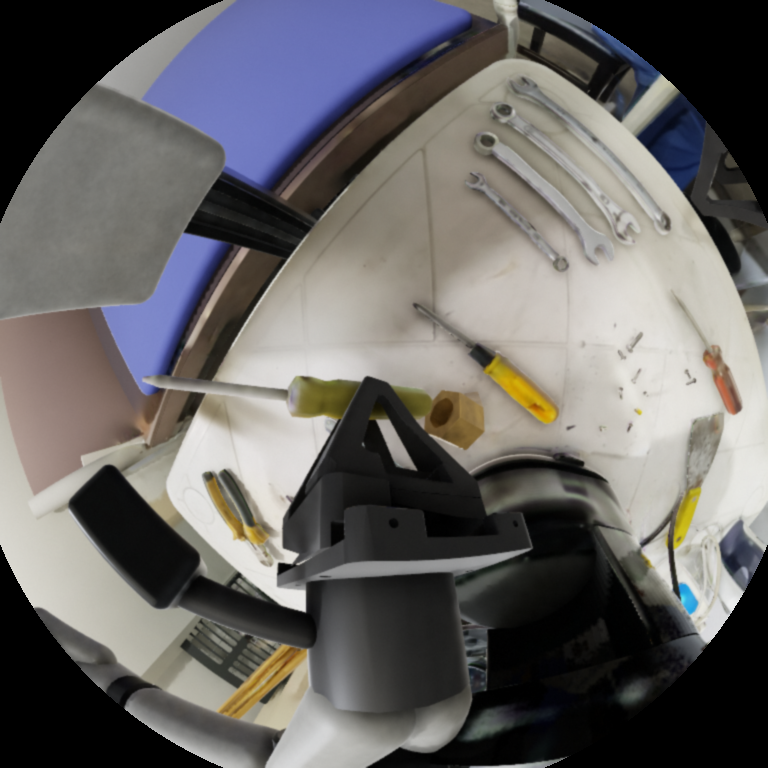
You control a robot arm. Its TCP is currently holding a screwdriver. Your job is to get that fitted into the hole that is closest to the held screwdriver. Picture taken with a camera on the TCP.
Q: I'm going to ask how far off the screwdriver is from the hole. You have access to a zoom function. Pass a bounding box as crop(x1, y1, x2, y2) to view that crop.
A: crop(380, 360, 480, 460)
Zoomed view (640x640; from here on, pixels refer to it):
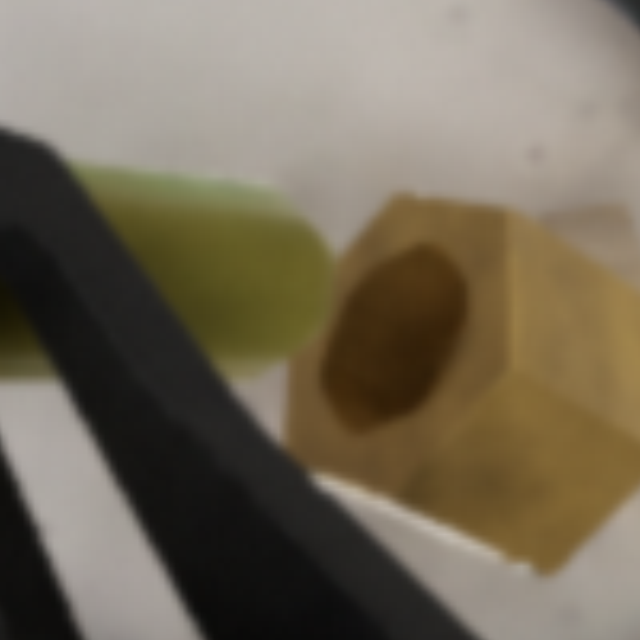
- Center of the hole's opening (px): (392, 337)
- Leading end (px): (297, 284)
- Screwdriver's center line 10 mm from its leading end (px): (222, 279)
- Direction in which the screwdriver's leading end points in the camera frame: [0.82, 0.09, 0.56]
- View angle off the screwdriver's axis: 47°
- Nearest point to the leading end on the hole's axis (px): (297, 284)
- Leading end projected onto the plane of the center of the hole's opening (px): (392, 337)
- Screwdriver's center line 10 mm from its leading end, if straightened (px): (225, 244)

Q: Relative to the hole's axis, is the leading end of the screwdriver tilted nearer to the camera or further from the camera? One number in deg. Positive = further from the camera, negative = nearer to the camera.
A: +10

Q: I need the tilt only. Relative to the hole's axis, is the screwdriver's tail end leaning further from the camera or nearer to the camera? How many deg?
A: 10° nearer
